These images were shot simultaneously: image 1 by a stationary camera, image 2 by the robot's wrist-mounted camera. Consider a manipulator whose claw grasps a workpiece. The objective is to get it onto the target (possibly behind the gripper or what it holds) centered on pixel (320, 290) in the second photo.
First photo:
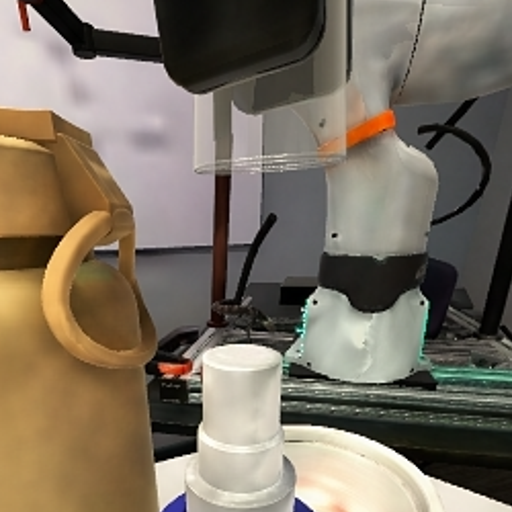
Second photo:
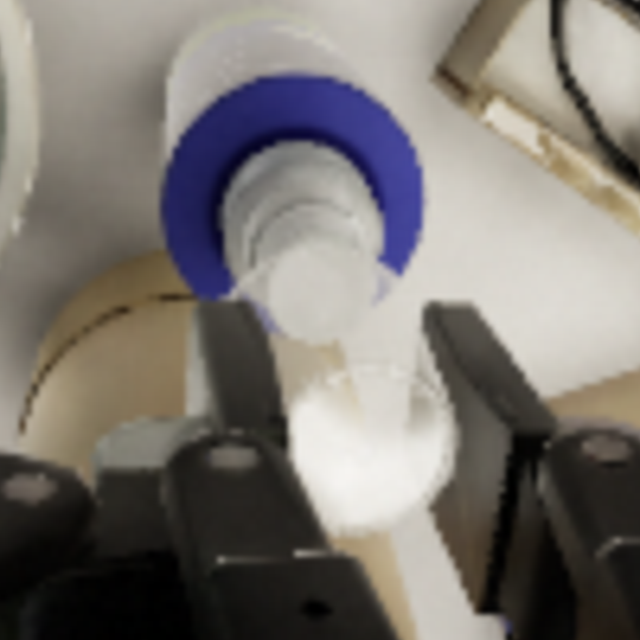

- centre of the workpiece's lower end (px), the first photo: x=268, y=168
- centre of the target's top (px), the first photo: x=242, y=354
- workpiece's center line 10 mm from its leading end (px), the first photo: x=268, y=99
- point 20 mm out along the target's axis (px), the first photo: x=243, y=256
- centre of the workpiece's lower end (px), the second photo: x=315, y=345
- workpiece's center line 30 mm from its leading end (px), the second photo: x=359, y=440
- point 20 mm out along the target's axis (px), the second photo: x=332, y=332
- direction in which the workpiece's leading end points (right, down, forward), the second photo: [0.02, -0.23, 0.97]
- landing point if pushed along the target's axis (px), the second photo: x=295, y=269
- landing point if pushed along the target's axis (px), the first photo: x=261, y=351

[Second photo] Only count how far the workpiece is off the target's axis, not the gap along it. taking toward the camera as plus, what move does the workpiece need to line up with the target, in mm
-4.3 mm

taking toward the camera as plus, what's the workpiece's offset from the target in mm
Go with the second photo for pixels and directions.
+4.3 mm

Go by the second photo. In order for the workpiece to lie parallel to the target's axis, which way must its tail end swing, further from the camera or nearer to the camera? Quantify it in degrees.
nearer, 2°

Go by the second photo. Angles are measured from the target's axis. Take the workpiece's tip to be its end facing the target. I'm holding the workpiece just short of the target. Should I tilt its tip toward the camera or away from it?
Away from the camera.

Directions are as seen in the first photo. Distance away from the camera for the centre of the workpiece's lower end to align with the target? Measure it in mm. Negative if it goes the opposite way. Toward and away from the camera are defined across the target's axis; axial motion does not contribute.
-2.7
